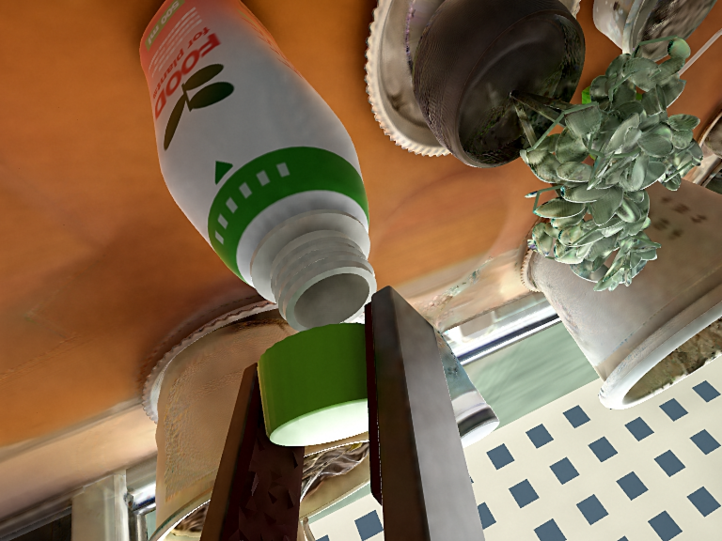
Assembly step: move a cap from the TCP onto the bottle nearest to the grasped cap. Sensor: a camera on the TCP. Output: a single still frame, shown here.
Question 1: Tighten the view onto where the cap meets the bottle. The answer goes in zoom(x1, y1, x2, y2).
zoom(170, 220, 400, 450)
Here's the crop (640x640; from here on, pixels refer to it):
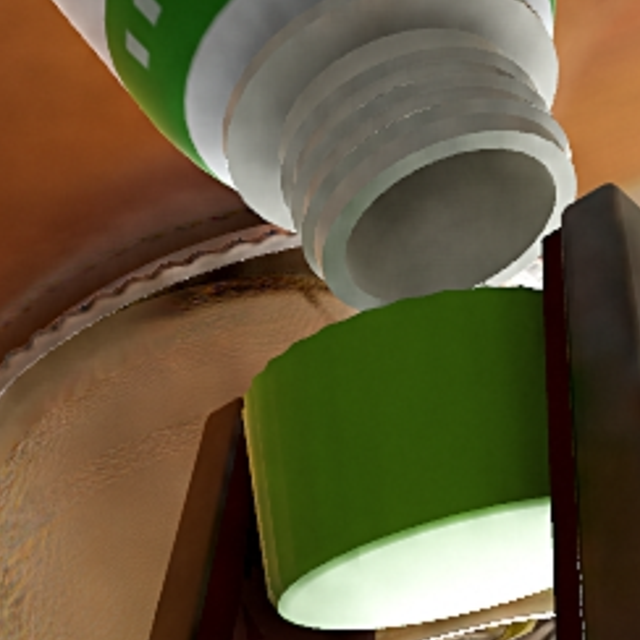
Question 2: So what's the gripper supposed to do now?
Swing the cap's back end 10.7° right and 5.9° towards the camera, pivoting on its leading end. Move the cap 7.1 mm right and 1.6 mm towards the camera. Then push it straight on.
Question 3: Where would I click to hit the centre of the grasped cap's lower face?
x=432, y=377
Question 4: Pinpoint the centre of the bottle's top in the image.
x=453, y=229
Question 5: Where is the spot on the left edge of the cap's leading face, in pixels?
x=252, y=428
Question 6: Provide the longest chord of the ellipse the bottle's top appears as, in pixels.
273
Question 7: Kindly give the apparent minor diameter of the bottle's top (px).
157
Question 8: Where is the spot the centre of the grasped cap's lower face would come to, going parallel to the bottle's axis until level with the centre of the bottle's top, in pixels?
x=387, y=271
